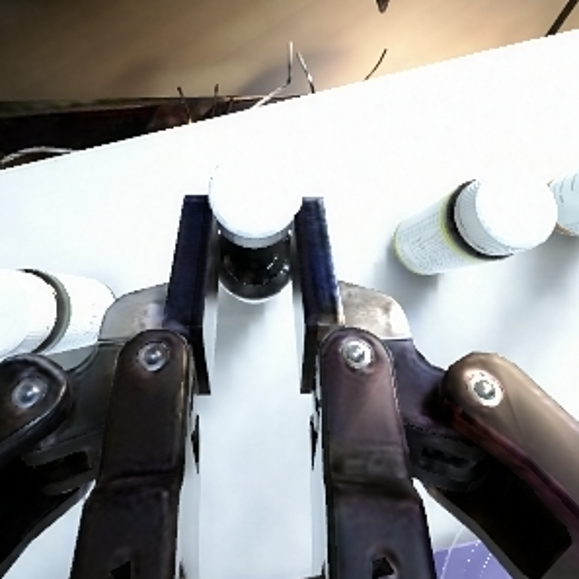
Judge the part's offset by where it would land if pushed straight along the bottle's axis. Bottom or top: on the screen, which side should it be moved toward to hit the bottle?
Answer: bottom
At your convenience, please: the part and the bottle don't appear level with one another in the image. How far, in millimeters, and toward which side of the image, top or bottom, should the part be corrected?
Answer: Toward the bottom, 10.7 mm
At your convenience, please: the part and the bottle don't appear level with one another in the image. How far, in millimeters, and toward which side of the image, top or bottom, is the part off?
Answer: Toward the top, 10.7 mm
